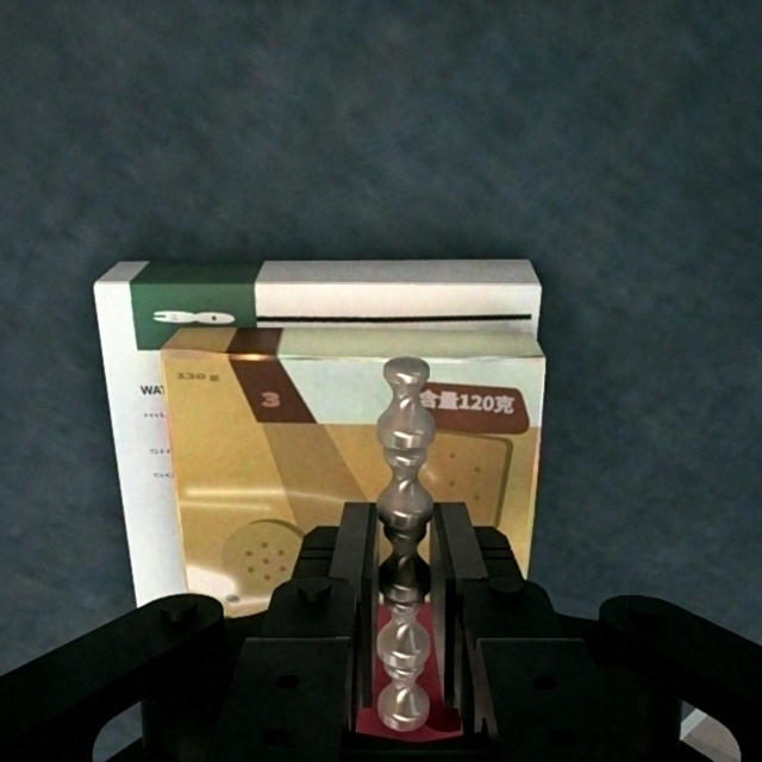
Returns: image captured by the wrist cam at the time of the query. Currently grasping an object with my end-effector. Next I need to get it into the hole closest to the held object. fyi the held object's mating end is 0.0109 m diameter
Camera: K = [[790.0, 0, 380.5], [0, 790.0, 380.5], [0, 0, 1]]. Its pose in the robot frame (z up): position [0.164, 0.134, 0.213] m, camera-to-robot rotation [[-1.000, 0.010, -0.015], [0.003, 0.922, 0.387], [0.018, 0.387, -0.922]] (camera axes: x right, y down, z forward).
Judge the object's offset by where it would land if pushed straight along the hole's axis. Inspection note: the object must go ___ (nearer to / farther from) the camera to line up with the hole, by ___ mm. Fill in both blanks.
Farther from, 4.8 mm
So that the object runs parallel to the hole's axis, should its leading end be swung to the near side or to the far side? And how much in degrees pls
far side, 2.5 degrees
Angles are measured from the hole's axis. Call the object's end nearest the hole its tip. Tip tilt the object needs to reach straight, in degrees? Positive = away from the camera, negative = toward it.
+2.5°
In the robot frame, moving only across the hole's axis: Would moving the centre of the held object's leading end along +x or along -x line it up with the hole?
-x
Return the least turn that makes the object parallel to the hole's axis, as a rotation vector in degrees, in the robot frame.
[-3, 0, 0]
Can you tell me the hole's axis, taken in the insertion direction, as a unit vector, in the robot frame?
[0.00, 1.00, 0.00]
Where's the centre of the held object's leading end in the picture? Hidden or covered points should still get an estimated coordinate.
x=403, y=714
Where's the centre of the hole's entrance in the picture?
x=445, y=710
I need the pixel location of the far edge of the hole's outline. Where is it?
x=445, y=689
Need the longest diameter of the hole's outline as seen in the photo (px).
56 px
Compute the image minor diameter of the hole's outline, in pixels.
43 px
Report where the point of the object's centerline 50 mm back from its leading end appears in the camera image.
x=405, y=507
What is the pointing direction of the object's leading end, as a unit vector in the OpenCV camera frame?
[0.00, 0.94, 0.35]
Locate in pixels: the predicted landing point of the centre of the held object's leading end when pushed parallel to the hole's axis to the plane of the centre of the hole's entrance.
x=403, y=725
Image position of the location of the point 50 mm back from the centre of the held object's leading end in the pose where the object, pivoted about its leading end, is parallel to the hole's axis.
x=405, y=513
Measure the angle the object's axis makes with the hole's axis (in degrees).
2.5 degrees
